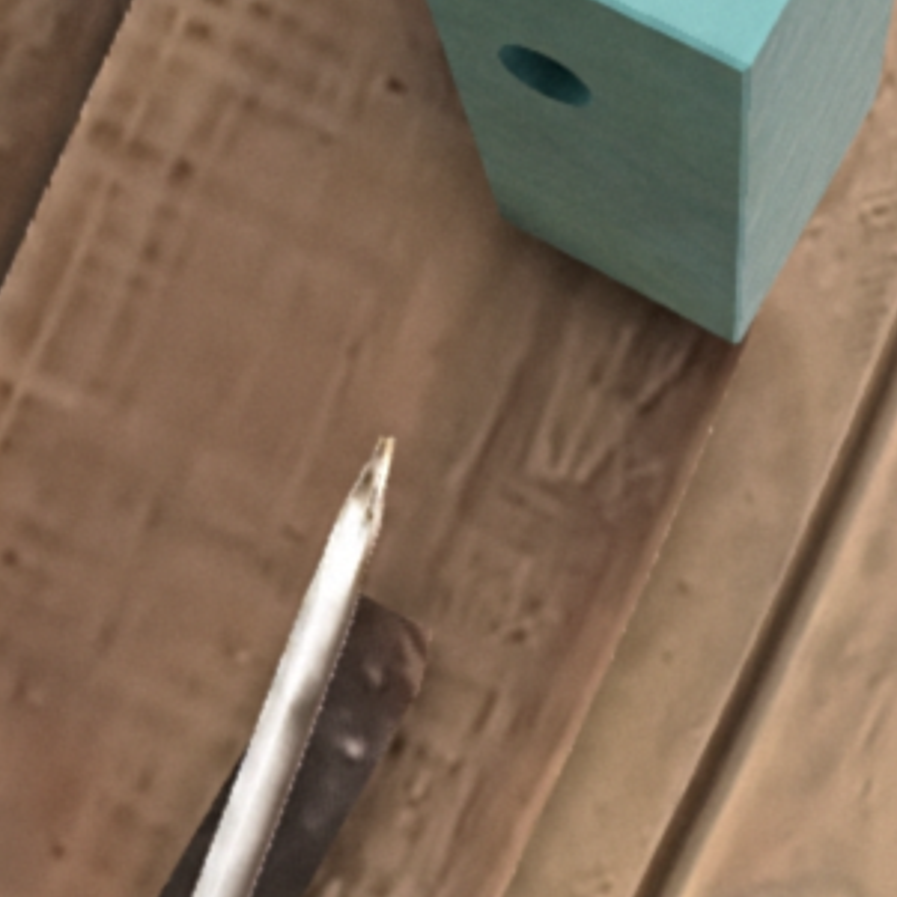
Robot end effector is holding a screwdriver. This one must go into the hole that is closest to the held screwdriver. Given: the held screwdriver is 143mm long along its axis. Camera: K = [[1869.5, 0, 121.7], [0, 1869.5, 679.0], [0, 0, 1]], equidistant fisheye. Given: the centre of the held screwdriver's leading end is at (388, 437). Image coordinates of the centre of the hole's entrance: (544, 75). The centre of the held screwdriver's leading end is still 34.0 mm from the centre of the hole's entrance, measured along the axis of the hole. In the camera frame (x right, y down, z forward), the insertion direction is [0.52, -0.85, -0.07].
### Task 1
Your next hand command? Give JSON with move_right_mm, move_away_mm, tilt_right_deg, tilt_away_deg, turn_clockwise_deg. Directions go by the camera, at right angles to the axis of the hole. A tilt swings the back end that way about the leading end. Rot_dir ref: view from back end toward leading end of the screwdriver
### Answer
{"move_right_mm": -4.4, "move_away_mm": 2.3, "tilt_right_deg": -11, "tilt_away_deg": 3, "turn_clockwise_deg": 0}

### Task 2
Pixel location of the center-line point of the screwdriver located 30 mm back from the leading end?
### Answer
(260, 785)

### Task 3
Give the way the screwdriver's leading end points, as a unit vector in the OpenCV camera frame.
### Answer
[0.35, -0.94, -0.01]

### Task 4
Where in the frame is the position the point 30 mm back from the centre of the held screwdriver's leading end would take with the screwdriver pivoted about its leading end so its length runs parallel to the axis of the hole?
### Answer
(196, 752)

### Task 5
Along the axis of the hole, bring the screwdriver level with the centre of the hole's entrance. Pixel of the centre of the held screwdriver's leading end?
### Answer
(594, 95)

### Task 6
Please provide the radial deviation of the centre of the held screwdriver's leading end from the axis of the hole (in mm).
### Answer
5.0 mm
